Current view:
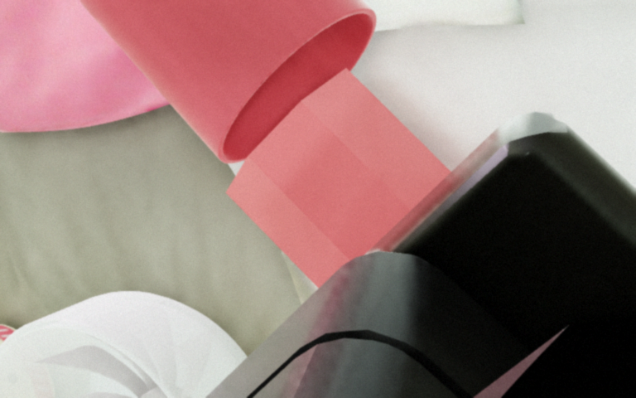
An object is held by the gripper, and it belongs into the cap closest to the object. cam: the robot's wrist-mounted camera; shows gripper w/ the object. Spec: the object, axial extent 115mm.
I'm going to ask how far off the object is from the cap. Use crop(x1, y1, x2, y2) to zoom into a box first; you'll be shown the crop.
crop(120, 0, 460, 340)
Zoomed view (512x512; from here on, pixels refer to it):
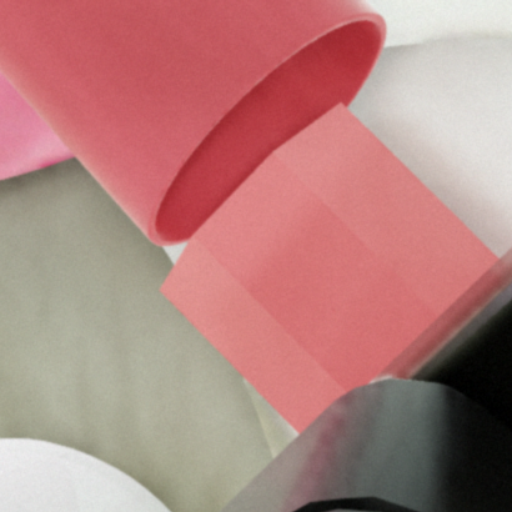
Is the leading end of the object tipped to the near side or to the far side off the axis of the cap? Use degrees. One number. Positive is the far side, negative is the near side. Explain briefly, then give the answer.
If it were straight, the object would be seen about 76° from end-on
It's seen about 81° from end-on
Its back end leans 81 - 76 = 5° to the far side, so its leading end points to the near side
Answer: -5
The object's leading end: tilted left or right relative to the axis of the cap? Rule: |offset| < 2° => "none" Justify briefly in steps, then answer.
Leading end at (258, 200)
10 mm back along its center line: (325, 267)
If it were straight, that would be at (322, 268)
The difference has a component of 2.2 px right
At about 9.59 px/mm, that's 2.2 / 9.59 = 0.2 mm
Its back end leans asin(0.2 / 10) = 1° that way, so its leading end points left
Answer: none
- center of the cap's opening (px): (270, 136)
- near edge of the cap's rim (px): (241, 98)
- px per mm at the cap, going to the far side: 2.6
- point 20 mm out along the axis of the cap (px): (400, 271)
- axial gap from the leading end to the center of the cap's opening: 4.3 mm
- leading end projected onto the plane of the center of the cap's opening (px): (231, 171)
